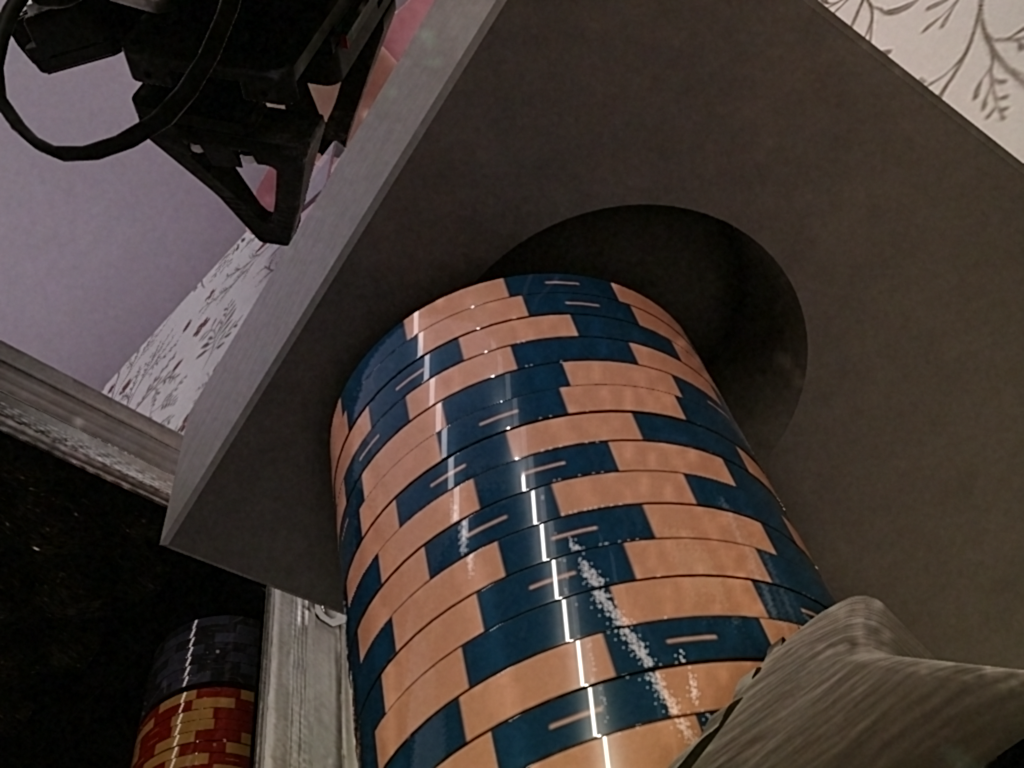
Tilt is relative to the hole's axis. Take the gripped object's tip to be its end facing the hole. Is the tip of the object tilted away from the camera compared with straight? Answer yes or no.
no
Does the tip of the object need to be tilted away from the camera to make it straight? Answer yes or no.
yes
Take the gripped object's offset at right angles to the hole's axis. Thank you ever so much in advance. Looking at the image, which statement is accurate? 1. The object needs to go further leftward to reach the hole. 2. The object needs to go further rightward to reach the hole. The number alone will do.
2
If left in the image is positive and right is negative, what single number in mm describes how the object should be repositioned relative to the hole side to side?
-11.7 mm
